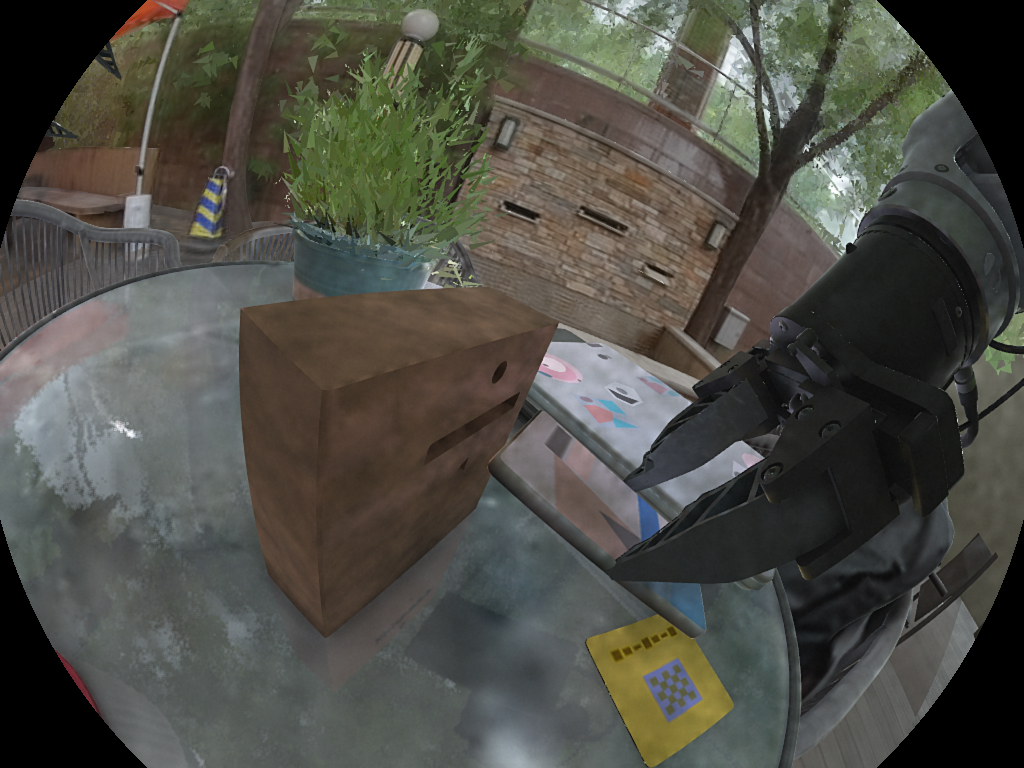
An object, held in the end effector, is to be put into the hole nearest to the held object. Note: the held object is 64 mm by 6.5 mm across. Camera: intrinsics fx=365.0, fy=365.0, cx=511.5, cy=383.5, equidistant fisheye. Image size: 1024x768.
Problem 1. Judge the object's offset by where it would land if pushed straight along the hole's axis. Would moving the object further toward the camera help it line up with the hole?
Yes

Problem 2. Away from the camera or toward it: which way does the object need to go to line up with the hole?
toward

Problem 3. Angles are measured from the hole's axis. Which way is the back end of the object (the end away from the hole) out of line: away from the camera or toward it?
Away from the camera

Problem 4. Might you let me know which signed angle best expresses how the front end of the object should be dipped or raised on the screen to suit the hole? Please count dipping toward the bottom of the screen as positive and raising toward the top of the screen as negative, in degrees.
+10°

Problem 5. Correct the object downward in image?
Yes

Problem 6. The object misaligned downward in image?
No

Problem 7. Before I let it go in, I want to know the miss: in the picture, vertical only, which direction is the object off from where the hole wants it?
Up
